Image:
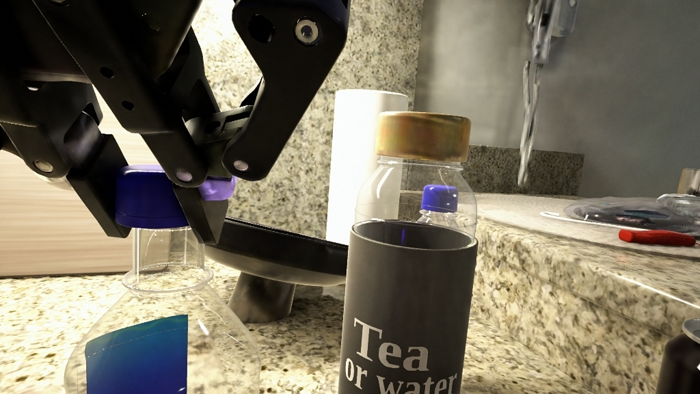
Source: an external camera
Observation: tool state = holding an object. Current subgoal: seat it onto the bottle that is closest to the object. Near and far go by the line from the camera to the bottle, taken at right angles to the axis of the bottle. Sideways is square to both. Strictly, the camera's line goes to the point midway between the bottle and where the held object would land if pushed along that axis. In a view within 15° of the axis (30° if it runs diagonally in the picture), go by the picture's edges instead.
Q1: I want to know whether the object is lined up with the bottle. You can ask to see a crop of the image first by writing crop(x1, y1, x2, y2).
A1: crop(70, 120, 230, 280)
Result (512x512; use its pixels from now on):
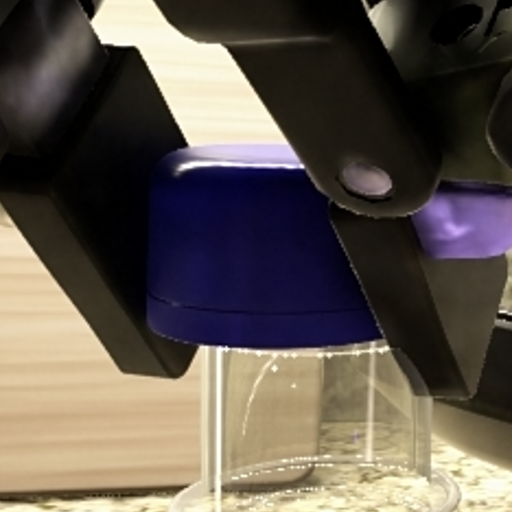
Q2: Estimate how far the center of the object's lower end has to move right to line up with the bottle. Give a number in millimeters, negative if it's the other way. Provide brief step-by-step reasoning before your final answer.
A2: Leading end at (292, 319), bottle at (321, 331)
Gap along the axis ≈ 1.0 mm
Pushed straight on, it lands at (292, 328)
Its miss has a component of 28.7 px left
Scale that way ≈ 9.25 px/mm
Offset = 28.7 / 9.25 = 3.1 mm
=> +3.1
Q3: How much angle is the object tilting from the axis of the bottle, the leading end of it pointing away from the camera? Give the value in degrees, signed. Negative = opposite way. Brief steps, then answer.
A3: If it were straight, the object would be seen about 78° from end-on
It's seen about 77° from end-on
Its top leans 78 - 77 = 1° towards the camera, so its leading end points away from the camera
=> +1
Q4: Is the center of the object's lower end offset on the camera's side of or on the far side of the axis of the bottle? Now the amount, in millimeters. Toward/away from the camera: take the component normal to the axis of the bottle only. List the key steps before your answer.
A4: Leading end at (292, 319), bottle at (321, 331)
Gap along the axis ≈ 1.0 mm
Pushed straight on, it lands at (292, 328)
Its miss has a component of 4.1 px away from the camera
Scale that way ≈ 1.84 px/mm
Offset = 4.1 / 1.84 = 2.2 mm
=> far side, 2.2 mm
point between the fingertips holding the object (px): (330, 322)
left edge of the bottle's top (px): (199, 334)
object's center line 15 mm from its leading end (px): (292, 195)
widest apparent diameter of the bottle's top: 235 px
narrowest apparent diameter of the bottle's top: 47 px
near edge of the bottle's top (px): (322, 357)
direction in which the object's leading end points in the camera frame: [-0.07, 0.99, 0.15]
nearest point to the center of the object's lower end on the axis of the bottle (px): (321, 323)
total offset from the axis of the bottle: 3.8 mm
